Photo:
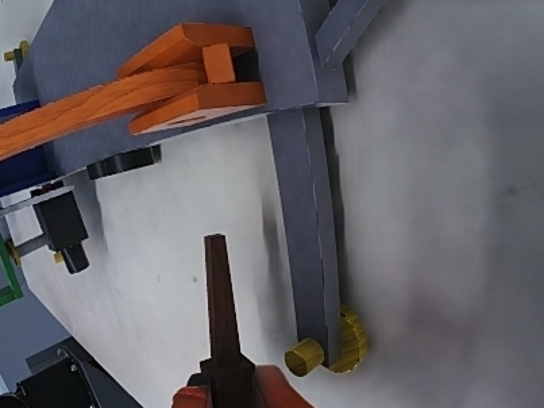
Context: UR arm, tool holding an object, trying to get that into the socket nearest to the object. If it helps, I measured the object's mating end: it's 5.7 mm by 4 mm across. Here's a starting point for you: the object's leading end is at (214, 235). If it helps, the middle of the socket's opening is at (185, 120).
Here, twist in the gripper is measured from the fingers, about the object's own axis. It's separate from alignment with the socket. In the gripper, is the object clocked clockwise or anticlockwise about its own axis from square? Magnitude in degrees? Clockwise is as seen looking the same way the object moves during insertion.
Can't tell exactly from this view: somewhere between 42 degrees clockwise and 12 degrees clockwise. I'd look again from closer, or from another side.

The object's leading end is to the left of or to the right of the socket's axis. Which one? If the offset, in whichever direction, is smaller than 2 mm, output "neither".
neither

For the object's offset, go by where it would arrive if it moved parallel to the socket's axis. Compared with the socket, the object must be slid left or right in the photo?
Left

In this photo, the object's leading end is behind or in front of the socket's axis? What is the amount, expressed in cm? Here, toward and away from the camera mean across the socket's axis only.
Can't tell exactly from this view: somewhere between 0.6 cm in front and 1.2 cm behind. I'd look again from closer, or from another side.

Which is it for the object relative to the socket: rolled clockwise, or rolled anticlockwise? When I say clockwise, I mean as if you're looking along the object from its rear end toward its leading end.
clockwise

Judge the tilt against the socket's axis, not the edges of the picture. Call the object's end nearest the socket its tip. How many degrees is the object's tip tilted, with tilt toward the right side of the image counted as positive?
7°

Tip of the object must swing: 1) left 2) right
1

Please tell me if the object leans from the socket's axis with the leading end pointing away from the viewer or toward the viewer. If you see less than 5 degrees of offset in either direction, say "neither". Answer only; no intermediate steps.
neither
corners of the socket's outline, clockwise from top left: (167, 123), (202, 115), (203, 117), (170, 124)
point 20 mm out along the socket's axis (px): (202, 194)
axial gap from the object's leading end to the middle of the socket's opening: 3.2 cm
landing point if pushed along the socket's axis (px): (188, 120)
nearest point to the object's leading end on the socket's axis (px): (212, 237)
